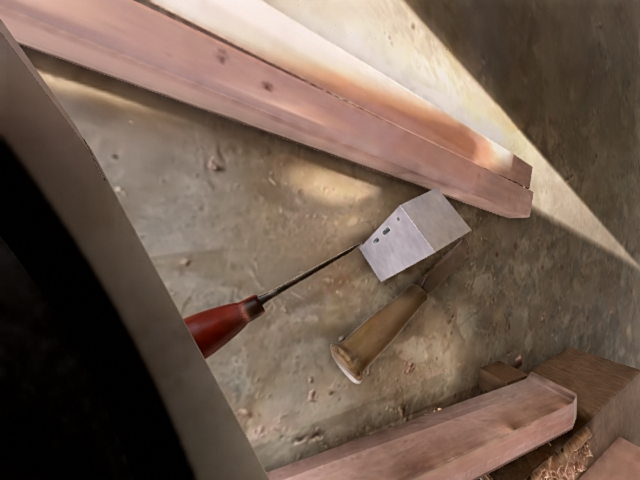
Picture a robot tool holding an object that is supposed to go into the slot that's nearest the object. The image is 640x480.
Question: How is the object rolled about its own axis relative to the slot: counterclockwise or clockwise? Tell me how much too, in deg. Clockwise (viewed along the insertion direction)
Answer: Unclear from this view: probably between 23.0° clockwise and 7.0° counterclockwise. I'd look again from closer, or from another side.
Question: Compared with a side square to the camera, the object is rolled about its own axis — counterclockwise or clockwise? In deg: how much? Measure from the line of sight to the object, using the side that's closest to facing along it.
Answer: Can't tell exactly from this view: somewhere between 29.0° clockwise and 1.0° counterclockwise. I'd look again from closer, or from another side.
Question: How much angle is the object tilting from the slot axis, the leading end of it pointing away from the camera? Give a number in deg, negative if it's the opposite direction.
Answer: -0.5
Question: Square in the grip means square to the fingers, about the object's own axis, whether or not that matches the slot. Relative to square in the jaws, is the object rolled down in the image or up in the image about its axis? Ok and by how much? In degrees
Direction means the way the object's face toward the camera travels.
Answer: Can't tell exactly from this view: somewhere between 36.0° up and 6.0° up. I'd look again from closer, or from another side.
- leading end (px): [361, 243]
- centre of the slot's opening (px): [386, 231]
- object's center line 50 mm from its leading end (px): [308, 272]
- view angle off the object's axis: 61.3°
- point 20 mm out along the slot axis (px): [367, 240]
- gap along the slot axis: 25.8 mm
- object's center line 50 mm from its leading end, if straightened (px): [307, 271]
